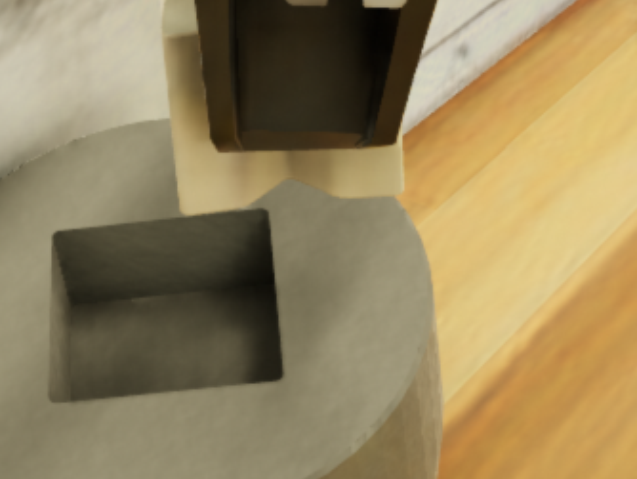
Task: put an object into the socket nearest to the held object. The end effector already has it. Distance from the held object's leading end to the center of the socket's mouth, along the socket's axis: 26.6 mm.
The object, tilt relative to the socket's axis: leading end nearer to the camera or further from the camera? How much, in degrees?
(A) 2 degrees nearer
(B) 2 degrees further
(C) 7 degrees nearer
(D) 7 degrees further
C
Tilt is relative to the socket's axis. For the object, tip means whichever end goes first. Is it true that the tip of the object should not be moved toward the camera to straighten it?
Yes
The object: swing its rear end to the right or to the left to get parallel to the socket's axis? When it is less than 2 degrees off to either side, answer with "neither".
Left
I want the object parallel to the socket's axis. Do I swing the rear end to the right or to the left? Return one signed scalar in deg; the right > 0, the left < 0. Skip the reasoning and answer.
-4
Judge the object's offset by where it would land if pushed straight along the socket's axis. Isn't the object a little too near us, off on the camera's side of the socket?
Yes
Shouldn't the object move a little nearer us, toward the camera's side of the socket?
No
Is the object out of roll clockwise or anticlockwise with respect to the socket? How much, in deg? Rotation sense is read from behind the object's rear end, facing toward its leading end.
Anticlockwise, 3 degrees
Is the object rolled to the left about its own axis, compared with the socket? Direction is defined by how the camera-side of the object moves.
No
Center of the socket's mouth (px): (162, 302)
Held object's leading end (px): (282, 140)
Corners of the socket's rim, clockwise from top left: (52, 231), (271, 207), (283, 380), (46, 404)
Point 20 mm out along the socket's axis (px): (138, 191)
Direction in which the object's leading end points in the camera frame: [0.09, 0.81, 0.58]
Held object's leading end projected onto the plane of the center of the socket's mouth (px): (305, 292)
